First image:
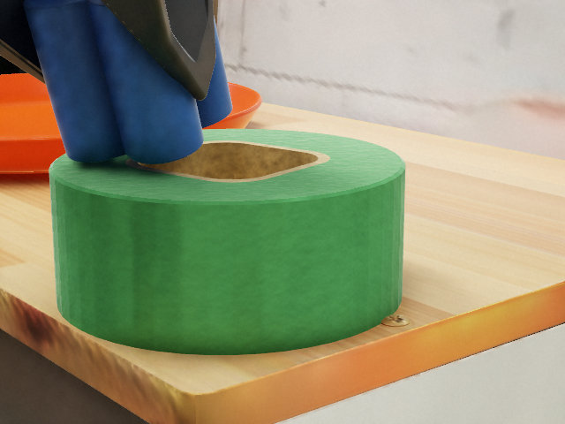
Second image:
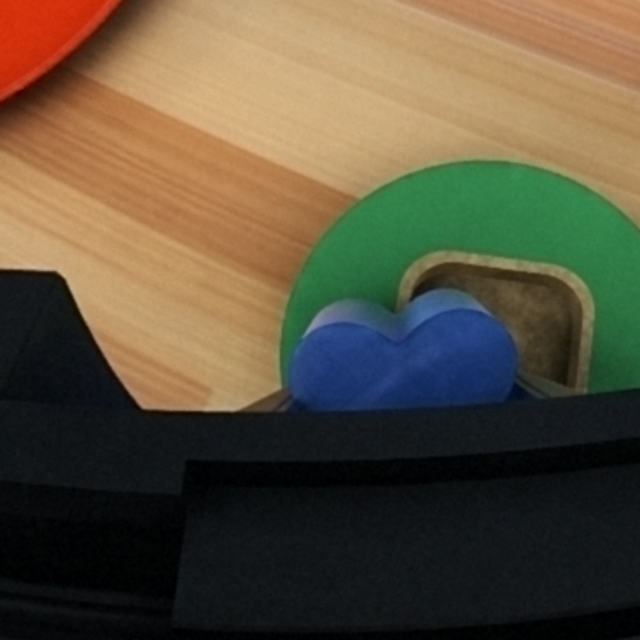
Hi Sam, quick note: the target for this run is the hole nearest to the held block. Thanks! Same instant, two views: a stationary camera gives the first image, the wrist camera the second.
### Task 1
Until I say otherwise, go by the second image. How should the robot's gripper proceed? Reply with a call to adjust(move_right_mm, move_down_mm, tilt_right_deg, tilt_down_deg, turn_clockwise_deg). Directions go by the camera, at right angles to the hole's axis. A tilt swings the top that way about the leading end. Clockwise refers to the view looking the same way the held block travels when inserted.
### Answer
adjust(18.5, -7.0, 1, -17, 16)
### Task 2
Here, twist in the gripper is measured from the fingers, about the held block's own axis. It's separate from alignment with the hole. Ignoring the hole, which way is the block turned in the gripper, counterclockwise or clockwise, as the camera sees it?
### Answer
It's turned counterclockwise in the gripper.
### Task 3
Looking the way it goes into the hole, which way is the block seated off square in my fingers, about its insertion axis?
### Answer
Counterclockwise
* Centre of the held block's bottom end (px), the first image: [150, 129]
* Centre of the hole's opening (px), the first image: [228, 159]
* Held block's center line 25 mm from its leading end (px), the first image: [127, 36]
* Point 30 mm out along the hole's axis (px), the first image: [226, 38]
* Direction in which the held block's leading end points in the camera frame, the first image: [0.16, 0.86, 0.48]
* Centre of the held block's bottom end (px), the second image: [403, 381]
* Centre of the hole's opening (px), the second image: [491, 352]
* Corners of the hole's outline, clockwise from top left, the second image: [416, 255], [586, 279], [568, 448], [388, 425]
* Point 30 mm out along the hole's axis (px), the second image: [513, 327]
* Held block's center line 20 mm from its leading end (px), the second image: [406, 402]
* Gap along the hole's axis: 7.0 mm
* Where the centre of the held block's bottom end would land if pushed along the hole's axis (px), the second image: [402, 385]
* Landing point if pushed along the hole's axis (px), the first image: [151, 157]
